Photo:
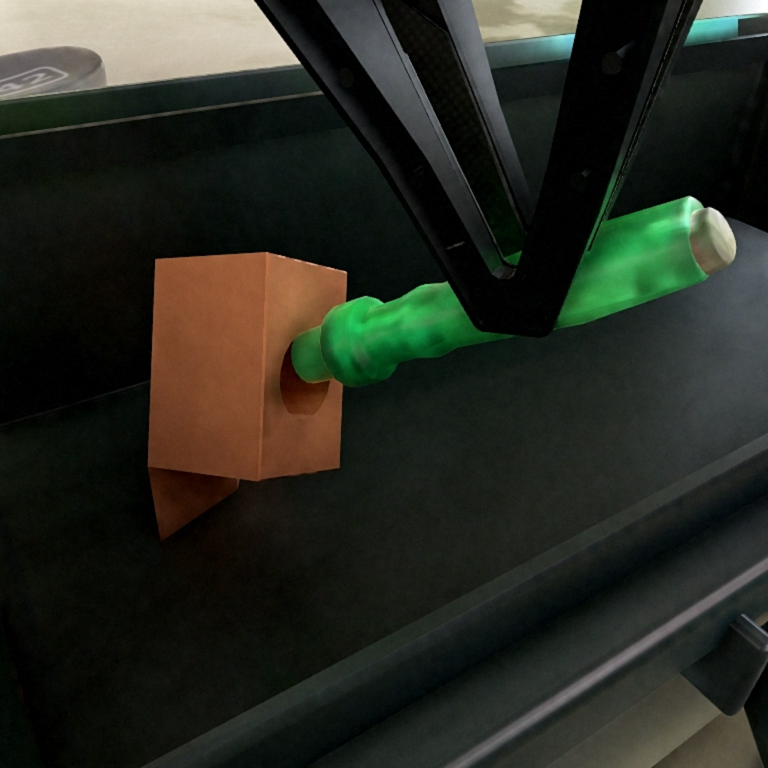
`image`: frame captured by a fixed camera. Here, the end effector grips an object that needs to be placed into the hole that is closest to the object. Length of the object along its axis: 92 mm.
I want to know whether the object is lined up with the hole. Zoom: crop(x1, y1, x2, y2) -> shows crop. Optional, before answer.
crop(250, 240, 570, 560)
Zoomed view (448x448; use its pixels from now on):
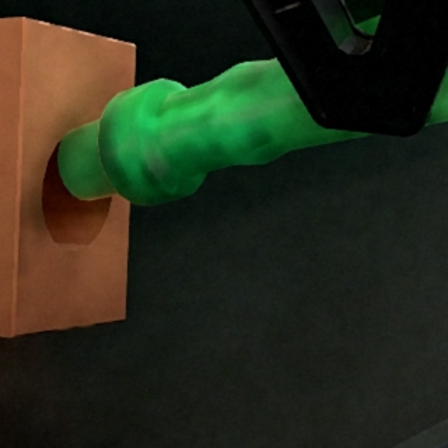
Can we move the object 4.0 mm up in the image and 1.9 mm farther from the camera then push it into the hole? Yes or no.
No. That move goes the wrong way. Tilt the object's rear end 14° down in the image and 8° farther from the camera, pivoting on its leading end. Shift the object 4.0 mm down in the image and 1.9 mm farther from the camera. Then push it straight in.
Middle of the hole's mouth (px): [79, 189]
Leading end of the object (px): [80, 165]
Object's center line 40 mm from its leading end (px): [281, 101]
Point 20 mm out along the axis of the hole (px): [183, 194]
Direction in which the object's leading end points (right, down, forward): [-0.76, 0.20, 0.62]
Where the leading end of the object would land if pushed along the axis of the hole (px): [73, 164]
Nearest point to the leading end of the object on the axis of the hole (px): [86, 189]
